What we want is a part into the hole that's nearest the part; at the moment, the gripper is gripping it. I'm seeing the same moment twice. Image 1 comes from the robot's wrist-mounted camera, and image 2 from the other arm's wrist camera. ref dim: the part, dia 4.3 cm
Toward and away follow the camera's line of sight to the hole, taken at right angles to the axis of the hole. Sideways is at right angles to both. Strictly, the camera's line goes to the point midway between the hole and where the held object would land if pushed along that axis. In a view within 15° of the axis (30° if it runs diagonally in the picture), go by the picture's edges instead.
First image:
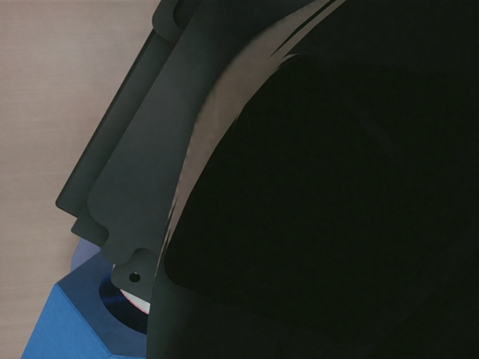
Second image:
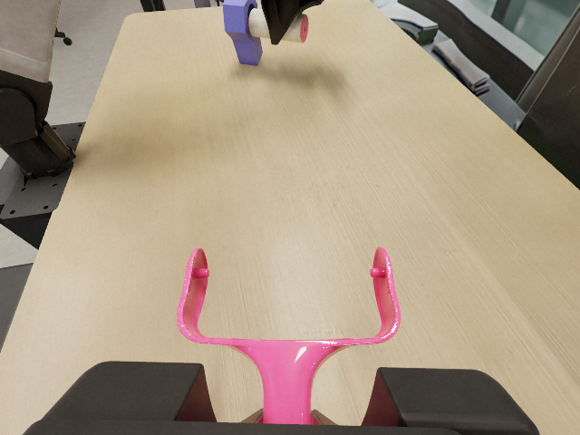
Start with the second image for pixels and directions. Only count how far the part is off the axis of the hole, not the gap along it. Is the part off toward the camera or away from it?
away

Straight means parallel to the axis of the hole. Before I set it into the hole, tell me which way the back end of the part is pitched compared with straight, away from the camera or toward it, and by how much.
Toward the camera by 6°

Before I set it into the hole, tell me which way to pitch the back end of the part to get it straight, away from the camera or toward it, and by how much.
Away from the camera by 6°

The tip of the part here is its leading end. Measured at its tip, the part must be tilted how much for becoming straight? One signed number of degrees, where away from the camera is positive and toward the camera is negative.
-6°

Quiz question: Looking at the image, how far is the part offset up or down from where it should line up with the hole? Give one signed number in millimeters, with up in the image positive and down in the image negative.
-6.7 mm

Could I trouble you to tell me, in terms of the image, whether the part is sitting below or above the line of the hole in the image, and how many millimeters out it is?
Below, 6.7 mm

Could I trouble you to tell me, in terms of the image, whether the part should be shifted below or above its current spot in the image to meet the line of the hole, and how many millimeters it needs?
Above, 6.7 mm
